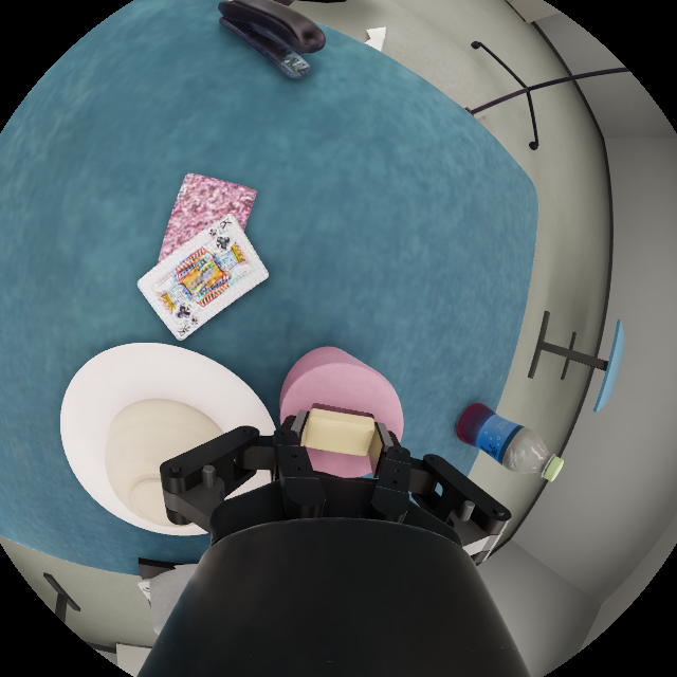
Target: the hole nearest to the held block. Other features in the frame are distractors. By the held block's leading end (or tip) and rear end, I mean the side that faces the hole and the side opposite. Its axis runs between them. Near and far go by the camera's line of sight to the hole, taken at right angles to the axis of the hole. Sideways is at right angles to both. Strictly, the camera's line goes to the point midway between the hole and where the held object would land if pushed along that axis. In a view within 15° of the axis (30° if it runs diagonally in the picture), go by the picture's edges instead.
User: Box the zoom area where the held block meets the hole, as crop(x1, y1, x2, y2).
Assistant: crop(250, 360, 380, 490)
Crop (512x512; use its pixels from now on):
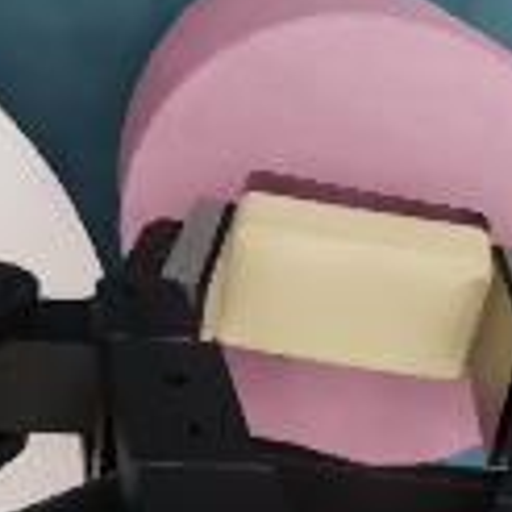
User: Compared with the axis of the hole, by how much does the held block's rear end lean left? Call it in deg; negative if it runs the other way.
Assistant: -10
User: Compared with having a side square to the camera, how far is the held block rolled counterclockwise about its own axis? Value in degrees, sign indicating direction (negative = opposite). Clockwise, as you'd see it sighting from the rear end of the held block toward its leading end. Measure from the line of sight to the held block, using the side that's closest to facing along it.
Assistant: -6
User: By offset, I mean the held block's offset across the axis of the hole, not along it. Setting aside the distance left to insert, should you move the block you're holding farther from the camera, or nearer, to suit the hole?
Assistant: Farther
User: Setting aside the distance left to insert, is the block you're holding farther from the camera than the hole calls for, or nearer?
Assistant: Nearer
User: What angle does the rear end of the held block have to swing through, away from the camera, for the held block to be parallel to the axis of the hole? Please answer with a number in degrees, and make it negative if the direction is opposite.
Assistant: -9
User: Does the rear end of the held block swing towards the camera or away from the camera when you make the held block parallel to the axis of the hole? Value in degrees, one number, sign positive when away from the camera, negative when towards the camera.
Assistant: -9
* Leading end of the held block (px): [353, 263]
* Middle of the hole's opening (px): [354, 258]
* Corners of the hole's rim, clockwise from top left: [244, 165], [492, 213], [463, 346], [225, 297]
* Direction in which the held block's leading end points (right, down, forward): [0.04, -0.25, 0.97]
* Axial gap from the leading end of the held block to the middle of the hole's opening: 9.0 mm
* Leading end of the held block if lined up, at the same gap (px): [347, 276]
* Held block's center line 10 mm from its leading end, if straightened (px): [345, 284]
